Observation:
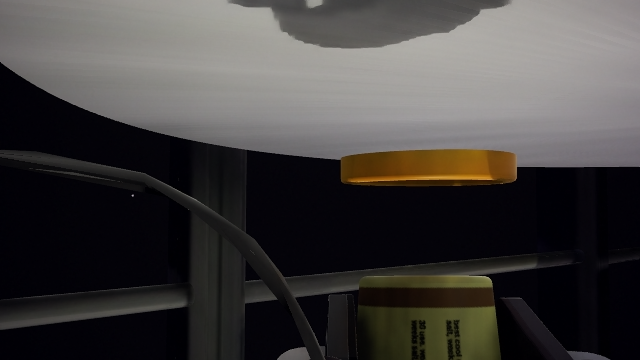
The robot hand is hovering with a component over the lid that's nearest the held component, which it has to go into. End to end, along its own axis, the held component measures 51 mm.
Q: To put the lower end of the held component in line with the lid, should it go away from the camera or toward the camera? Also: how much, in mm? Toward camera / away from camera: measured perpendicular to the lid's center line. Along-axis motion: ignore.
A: Hard to tell from this view: probably between 1.0 mm toward and 26.0 mm away. A closer look or another angle would help.

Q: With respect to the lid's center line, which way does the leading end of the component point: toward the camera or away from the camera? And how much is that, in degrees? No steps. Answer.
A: Away, 7.3°

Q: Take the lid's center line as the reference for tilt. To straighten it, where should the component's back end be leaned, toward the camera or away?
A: It should be leaned away from the camera.

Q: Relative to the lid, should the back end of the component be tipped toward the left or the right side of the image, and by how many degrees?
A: Toward the left side, 1.8 degrees

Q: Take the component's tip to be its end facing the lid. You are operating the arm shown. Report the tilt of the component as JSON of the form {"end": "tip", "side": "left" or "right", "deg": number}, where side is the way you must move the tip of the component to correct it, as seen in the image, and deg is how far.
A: {"end": "tip", "side": "right", "deg": 1.8}

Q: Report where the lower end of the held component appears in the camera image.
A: (424, 276)

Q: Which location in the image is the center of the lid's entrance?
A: (426, 182)

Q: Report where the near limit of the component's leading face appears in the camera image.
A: (423, 275)

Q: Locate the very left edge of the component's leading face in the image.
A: (359, 276)

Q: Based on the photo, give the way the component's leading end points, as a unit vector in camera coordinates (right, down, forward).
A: [0.00, -0.98, 0.18]

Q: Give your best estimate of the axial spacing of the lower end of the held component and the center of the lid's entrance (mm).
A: 27.2 mm

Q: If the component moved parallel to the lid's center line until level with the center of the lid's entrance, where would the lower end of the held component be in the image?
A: (423, 182)

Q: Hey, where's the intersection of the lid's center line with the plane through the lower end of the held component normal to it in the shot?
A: (426, 275)

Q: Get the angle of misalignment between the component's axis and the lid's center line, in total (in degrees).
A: 7.5°
